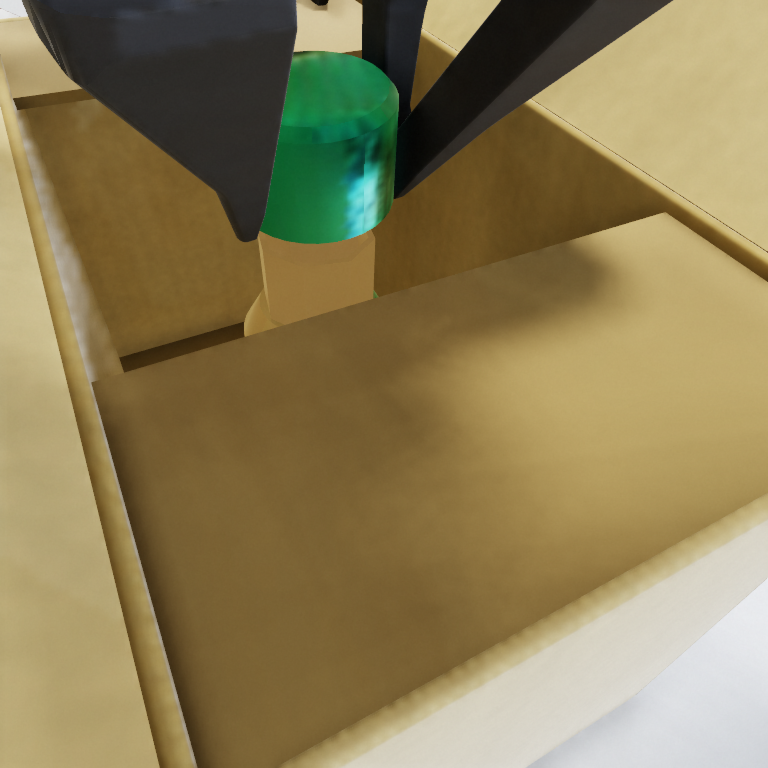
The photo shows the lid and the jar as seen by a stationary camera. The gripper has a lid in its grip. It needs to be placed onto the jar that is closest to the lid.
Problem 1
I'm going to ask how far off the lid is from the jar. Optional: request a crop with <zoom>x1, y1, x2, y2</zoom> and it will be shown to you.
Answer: <zoom>180, 50, 510, 380</zoom>
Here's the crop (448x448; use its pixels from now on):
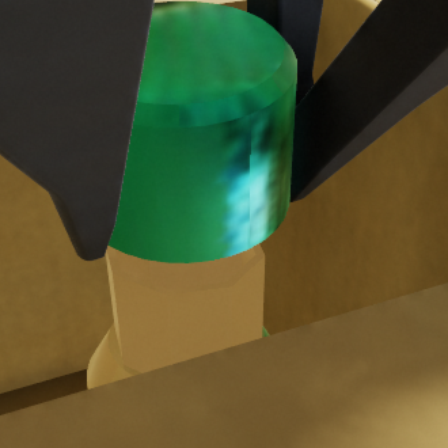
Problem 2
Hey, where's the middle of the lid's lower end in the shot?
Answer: (186, 197)
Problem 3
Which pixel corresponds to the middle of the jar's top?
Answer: (184, 246)
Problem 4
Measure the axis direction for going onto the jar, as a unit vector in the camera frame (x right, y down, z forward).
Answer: [-0.05, 0.68, 0.73]
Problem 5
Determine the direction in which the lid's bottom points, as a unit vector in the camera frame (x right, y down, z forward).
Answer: [-0.02, 0.61, 0.79]
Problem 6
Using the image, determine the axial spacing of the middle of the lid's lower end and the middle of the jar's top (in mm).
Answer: 10.4 mm
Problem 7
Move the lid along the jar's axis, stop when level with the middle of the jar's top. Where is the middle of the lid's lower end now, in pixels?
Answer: (188, 254)
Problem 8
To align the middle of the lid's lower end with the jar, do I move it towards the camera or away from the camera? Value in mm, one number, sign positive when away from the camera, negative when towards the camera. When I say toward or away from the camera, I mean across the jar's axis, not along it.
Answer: 2.5
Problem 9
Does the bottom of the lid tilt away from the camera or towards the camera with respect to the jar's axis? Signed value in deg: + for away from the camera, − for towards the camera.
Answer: 5
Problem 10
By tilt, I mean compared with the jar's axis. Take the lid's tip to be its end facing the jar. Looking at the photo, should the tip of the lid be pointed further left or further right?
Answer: It should be pointed further left.
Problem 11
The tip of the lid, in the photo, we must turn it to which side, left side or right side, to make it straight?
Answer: left
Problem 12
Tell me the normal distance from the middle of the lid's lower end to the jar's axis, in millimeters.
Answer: 2.5 mm
